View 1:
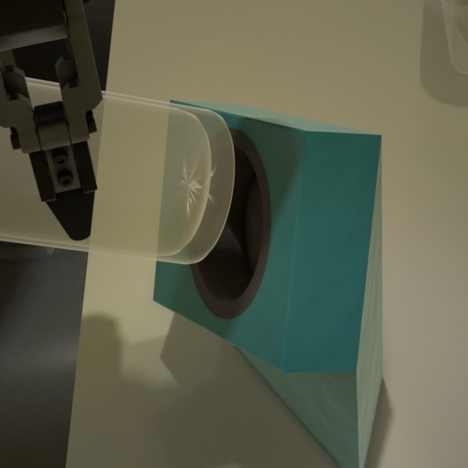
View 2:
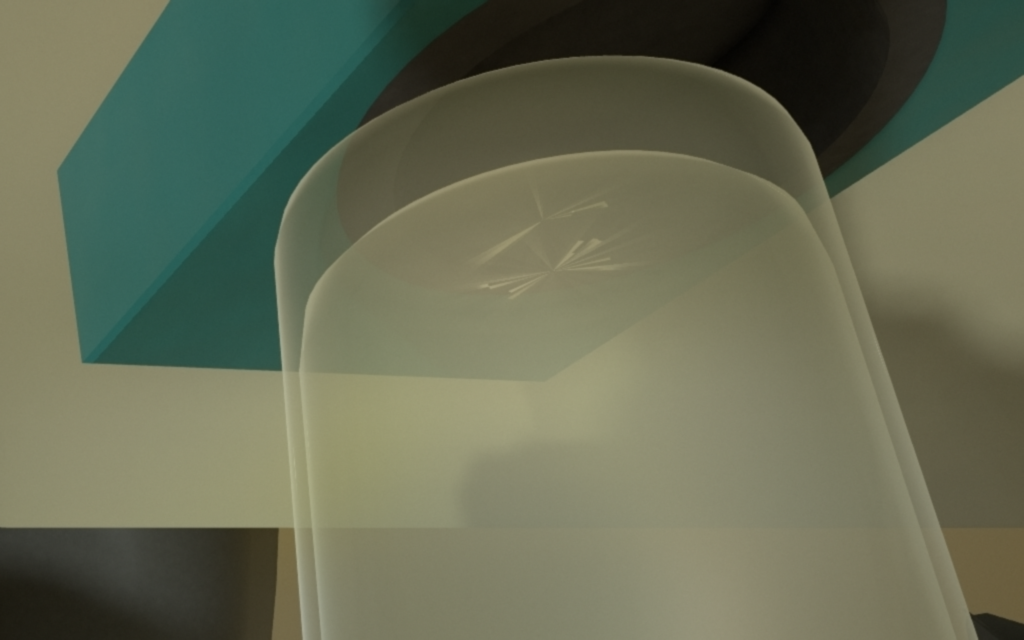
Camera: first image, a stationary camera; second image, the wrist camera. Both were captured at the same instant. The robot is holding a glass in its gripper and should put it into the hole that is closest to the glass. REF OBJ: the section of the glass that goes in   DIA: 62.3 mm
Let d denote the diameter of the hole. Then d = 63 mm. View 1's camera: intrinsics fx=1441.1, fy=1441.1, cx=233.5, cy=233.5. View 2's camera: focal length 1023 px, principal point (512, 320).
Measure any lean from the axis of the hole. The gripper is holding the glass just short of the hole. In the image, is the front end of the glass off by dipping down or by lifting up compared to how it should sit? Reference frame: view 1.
down
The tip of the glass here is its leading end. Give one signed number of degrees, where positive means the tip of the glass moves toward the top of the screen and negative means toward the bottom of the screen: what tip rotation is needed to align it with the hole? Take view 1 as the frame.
6.3
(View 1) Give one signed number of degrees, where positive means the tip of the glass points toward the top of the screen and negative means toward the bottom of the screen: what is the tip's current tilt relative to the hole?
-6.3
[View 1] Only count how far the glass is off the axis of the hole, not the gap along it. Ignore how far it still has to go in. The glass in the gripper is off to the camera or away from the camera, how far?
Away from the camera, 6 mm.
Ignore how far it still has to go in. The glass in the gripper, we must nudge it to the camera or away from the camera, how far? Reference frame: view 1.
To the camera, 6 mm.
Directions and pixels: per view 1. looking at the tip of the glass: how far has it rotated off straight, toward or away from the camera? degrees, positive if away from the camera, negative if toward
-2.6°
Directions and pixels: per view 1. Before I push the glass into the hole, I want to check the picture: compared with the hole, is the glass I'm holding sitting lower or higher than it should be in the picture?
higher
